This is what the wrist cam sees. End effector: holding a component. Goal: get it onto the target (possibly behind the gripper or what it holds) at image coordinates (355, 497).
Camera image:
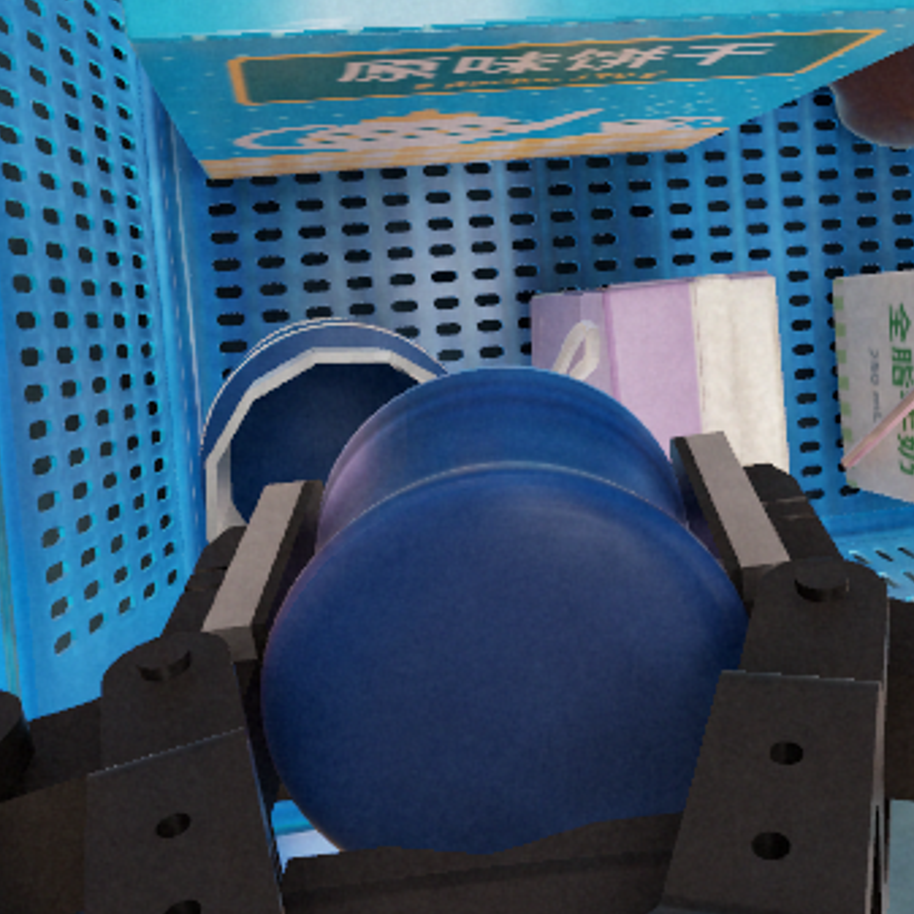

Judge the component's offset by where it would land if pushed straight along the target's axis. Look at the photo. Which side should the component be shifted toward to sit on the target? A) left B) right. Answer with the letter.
A
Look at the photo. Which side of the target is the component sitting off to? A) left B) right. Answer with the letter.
B
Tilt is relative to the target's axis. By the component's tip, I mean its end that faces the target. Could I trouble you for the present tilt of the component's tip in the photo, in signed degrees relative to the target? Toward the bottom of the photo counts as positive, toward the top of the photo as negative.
-17.1°
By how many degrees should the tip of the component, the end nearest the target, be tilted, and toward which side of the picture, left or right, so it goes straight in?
7.9° to the left
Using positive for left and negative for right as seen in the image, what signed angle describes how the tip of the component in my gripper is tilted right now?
-7.9°
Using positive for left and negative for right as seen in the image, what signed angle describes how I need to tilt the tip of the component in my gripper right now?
7.9°
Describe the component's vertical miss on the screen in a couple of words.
Too far down
